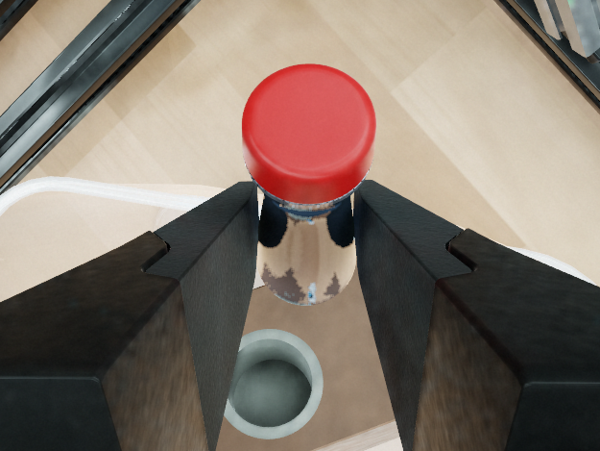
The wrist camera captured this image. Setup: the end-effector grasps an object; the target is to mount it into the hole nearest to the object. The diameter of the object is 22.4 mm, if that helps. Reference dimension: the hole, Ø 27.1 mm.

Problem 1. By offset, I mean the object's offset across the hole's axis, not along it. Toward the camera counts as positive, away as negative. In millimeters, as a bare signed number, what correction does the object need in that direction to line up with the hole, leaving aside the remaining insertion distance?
8.2
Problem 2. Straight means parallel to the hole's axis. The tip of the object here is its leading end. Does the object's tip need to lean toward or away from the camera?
It needs to lean toward the camera.
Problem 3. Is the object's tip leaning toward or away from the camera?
It's leaning away from the camera.
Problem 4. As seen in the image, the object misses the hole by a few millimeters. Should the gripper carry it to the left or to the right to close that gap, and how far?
To the left, 14.1 mm
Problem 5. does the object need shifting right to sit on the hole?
no
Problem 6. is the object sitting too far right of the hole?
yes
